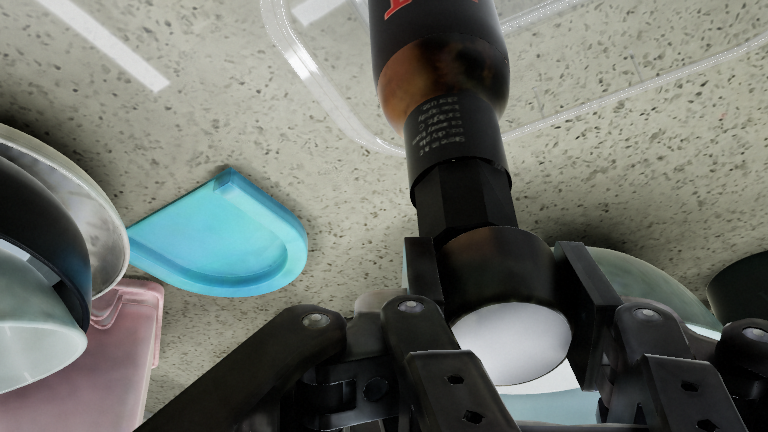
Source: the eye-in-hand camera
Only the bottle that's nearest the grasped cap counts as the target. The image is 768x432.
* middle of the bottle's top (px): (471, 253)
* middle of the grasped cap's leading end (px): (491, 273)
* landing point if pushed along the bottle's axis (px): (488, 255)
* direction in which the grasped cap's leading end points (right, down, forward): [0.00, -0.64, 0.77]
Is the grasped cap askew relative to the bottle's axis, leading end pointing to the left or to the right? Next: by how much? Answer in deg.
0°
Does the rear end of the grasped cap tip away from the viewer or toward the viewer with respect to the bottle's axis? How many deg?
toward, 13°
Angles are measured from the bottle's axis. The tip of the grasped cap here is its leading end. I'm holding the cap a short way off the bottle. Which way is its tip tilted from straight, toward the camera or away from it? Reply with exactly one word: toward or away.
away
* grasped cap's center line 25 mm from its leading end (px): (505, 347)
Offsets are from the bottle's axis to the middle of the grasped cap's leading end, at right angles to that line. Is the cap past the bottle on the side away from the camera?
Yes
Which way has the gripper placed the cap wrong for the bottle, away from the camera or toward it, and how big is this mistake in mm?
Away from the camera, 2 mm.
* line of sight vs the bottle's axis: 56°
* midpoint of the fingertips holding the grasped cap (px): (488, 272)
